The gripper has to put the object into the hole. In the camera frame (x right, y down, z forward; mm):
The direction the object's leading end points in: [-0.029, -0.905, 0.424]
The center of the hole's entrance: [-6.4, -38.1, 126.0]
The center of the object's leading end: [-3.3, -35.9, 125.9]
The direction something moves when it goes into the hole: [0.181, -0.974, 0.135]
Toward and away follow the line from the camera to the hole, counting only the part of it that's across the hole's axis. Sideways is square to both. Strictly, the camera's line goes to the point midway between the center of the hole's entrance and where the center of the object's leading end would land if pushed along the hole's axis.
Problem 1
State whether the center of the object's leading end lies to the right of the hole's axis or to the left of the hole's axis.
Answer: right
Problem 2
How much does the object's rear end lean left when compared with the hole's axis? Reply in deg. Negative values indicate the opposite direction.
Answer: -9.5
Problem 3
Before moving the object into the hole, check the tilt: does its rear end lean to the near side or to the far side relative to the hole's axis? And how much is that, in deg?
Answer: 18.8° to the near side
